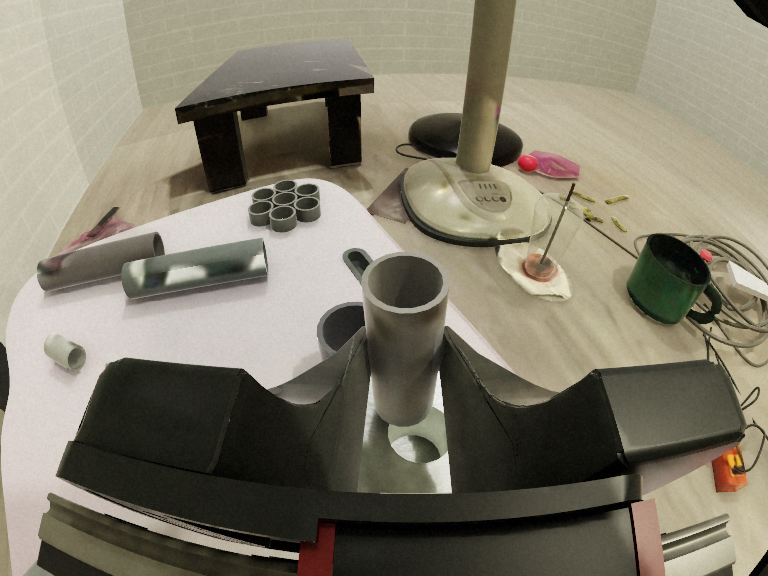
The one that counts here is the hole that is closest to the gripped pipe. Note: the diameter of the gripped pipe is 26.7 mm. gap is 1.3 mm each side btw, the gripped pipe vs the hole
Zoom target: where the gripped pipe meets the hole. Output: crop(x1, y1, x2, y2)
crop(260, 200, 560, 500)
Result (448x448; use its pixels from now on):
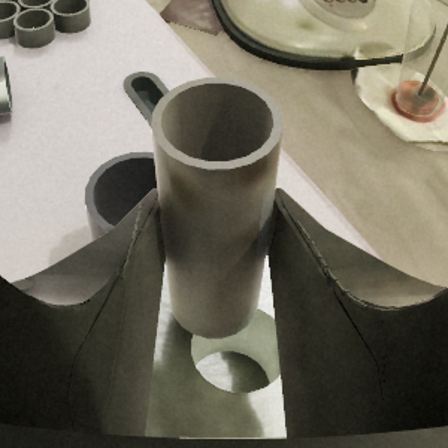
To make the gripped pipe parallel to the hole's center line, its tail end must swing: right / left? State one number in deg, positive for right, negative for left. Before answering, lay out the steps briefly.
Lower end at (214,299)
50 mm back along its center line: (216,198)
If it were straight, that would be at (229,196)
The difference has a component of 12.5 px left
At about 4.23 px/mm, that's 12.5 / 4.23 = 3.0 mm
Its tail end leans asin(3.0 / 50) = 3° that way, so its lower end points right
Answer: 3
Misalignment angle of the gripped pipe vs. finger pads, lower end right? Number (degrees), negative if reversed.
0
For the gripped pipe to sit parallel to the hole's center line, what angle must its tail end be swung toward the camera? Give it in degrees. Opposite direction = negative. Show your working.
If it were straight, the gripped pipe would be seen about 29° from end-on
It's seen about 28° from end-on
Its tail end leans 29 - 28 = 1° toward the camera, so its lower end points away from the camera
Answer: -1
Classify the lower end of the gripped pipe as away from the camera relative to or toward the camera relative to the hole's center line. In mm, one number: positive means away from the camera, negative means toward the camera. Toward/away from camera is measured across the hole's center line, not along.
12.4
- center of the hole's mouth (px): (240,347)
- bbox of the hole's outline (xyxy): [191, 305, 289, 392]
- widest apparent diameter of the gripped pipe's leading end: 88 px
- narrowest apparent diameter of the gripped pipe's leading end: 76 px
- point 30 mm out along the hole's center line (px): (253,299)
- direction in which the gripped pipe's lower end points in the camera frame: [0.03, 0.70, 0.71]
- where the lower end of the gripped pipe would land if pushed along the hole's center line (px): (213,305)
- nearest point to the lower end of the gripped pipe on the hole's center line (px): (242,341)
